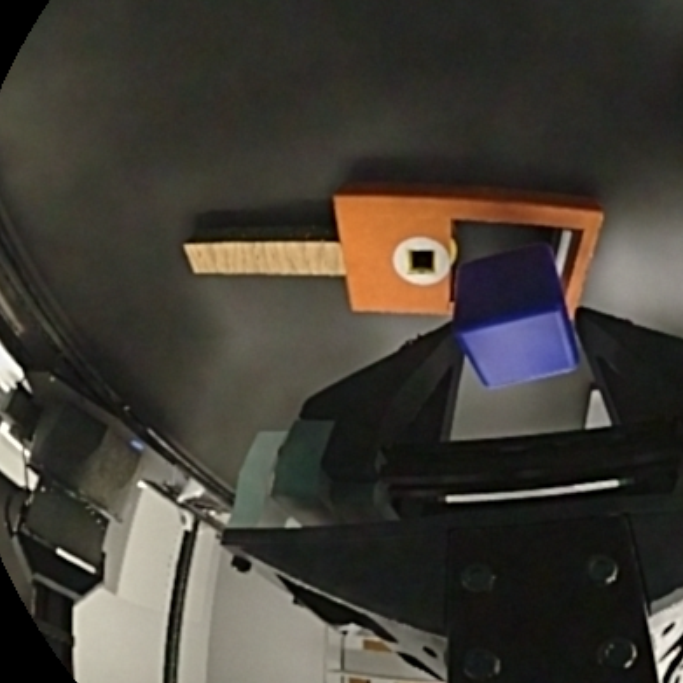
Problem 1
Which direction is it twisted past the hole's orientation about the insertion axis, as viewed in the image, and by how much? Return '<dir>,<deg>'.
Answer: counterclockwise,22
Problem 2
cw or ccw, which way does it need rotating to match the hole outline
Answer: cw
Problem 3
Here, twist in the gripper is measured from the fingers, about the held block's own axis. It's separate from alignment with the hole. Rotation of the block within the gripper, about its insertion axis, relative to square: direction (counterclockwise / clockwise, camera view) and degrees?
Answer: counterclockwise, 11°
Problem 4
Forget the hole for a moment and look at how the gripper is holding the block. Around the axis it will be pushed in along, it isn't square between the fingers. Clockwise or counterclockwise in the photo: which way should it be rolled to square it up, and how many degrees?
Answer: clockwise, 11 degrees
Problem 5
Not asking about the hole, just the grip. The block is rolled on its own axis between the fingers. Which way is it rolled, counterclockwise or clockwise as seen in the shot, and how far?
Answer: Counterclockwise, 11°
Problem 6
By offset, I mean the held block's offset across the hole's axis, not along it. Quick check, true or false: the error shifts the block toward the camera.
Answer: False
